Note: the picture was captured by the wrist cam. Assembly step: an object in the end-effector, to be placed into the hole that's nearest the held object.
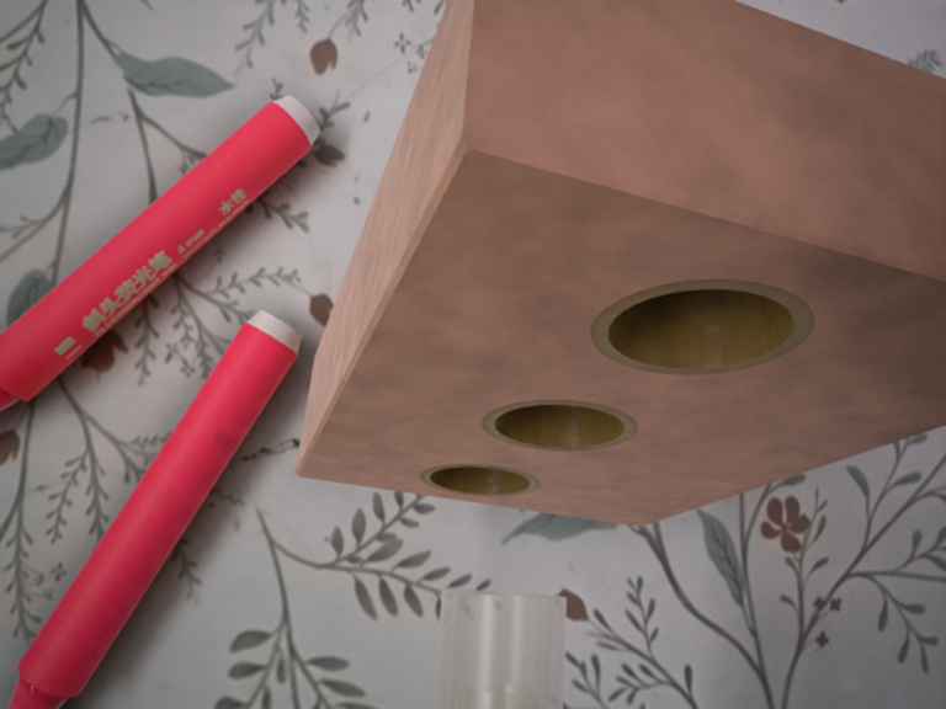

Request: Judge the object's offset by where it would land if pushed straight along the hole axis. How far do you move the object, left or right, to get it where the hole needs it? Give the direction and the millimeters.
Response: 6 mm right
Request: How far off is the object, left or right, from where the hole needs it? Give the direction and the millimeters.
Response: 6 mm left
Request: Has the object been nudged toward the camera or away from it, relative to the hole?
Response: Toward it
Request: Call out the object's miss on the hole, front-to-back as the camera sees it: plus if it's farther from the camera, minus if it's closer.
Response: -6 mm
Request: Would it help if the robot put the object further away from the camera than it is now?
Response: Yes
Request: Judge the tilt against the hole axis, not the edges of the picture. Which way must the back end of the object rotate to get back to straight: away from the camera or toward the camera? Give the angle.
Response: Toward the camera, 8°
